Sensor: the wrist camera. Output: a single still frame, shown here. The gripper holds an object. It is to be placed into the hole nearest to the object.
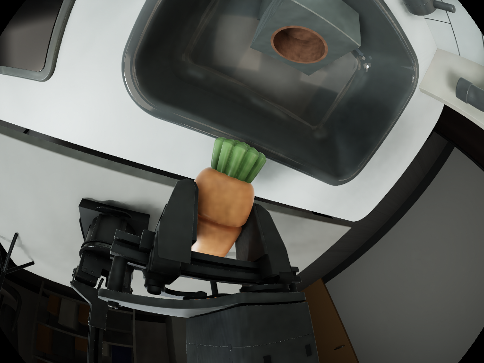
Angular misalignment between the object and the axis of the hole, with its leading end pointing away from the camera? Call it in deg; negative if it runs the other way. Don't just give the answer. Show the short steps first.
If it were straight, the object would be seen about 79° from end-on
It's seen about 83° from end-on
Its back end leans 83 - 79 = 4° away from the camera, so its leading end points toward the camera
Answer: -4
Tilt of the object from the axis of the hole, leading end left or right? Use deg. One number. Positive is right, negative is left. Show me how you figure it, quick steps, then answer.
Leading end at (244, 142)
50 mm back along its center line: (211, 221)
If it were straight, that would be at (222, 226)
The difference has a component of 12.1 px left
At about 1.7 px/mm, that's 12.1 / 1.7 = 7.1 mm
Its back end leans asin(7.1 / 50) = 8° that way, so its leading end points right
Answer: 8
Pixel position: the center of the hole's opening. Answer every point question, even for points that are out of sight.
(299, 46)
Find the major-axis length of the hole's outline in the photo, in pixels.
53 px
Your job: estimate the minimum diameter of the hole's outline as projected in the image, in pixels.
32 px
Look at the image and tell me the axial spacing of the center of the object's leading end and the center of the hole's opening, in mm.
78.6 mm
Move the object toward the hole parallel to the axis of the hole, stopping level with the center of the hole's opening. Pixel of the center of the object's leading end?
(272, 39)
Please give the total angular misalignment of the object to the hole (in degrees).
9°
